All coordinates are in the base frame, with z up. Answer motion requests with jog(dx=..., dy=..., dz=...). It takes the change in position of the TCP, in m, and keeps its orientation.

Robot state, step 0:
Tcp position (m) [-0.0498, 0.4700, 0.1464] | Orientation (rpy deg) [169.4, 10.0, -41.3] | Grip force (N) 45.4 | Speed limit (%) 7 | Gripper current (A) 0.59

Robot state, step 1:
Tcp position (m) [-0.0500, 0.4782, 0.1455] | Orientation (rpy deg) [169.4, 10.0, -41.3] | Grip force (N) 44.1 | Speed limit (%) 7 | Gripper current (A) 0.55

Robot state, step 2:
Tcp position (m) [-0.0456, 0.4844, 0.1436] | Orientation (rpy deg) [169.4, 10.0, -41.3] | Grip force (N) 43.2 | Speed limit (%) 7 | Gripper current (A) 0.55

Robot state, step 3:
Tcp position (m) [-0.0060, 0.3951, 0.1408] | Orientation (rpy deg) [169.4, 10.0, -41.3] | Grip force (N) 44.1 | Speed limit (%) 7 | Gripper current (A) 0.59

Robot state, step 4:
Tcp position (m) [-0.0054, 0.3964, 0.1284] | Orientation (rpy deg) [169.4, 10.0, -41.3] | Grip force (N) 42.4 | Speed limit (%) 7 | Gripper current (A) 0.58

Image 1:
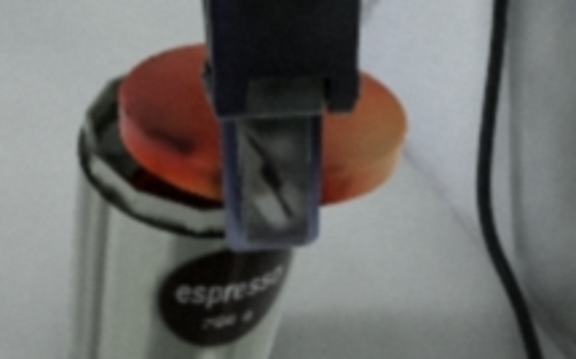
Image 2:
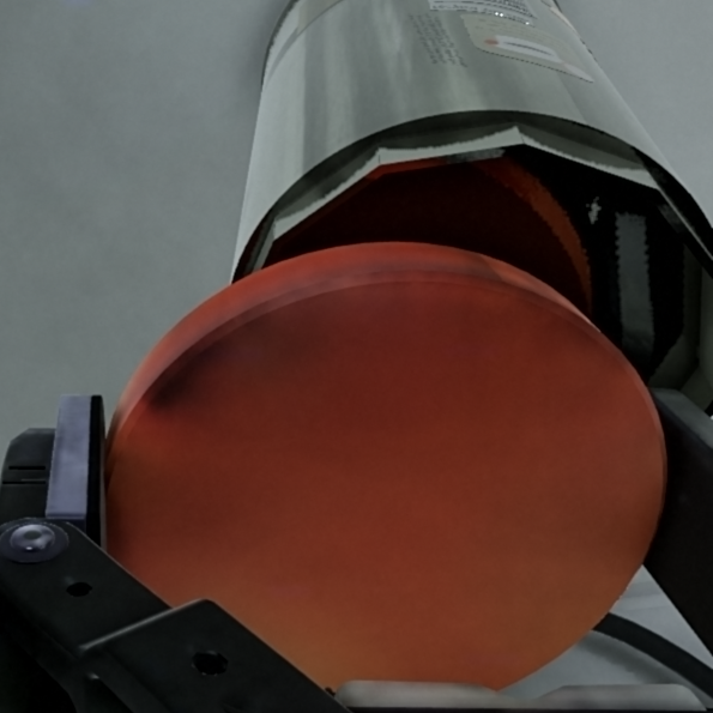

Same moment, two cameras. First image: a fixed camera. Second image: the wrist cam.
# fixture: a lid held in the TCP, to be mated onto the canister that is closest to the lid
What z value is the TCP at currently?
0.1284
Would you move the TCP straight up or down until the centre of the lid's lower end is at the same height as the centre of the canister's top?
jog(dx=0.0000, dy=0.0000, dz=-0.0122)
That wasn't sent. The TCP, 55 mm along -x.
jog(dx=-0.0550, dy=0.0000, dz=0.0000)
